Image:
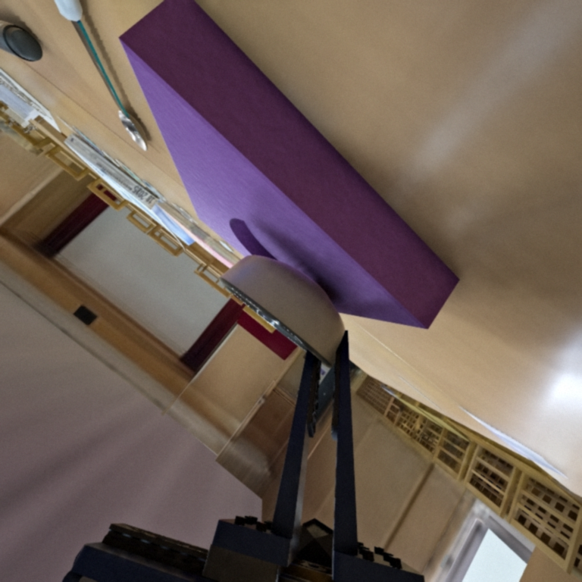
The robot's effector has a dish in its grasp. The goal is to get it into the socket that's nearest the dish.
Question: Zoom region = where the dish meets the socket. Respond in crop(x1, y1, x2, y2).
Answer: crop(180, 140, 460, 420)
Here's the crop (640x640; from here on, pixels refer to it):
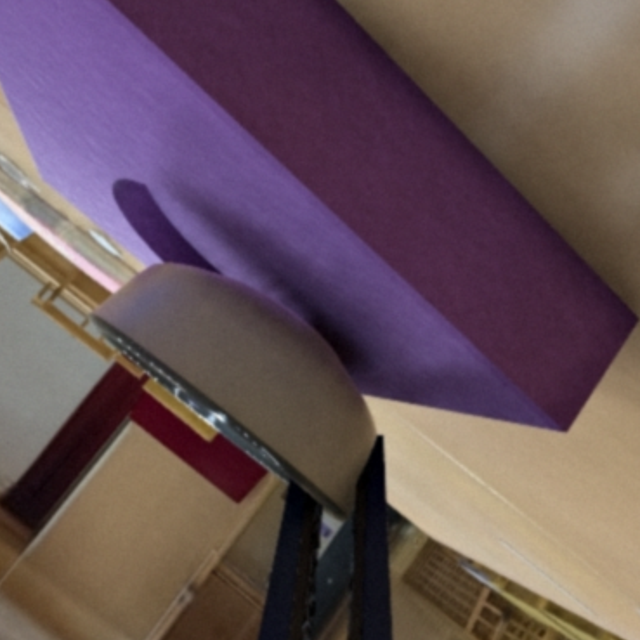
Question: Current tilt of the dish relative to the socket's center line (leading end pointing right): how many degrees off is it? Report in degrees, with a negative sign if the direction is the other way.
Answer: 0
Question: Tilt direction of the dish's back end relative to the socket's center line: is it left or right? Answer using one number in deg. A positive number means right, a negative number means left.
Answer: 0
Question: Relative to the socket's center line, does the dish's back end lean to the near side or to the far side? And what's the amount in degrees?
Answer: Near side, 1 degree
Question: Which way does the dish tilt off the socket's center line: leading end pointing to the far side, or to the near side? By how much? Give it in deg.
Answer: Far side, 1 degree
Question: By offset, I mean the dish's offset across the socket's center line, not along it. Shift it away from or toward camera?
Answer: Away
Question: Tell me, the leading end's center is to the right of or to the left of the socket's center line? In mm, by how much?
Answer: Right, 24 mm
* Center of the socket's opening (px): [218, 280]
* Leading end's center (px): [281, 328]
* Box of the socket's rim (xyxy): [112, 179, 327, 362]
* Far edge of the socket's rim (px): [209, 303]
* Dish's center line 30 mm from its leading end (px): [218, 408]
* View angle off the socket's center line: 78 degrees
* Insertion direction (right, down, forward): [0.61, -0.77, 0.16]
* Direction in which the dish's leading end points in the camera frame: [0.61, -0.77, 0.19]
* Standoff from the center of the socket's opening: 2 mm
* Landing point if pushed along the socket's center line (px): [284, 324]
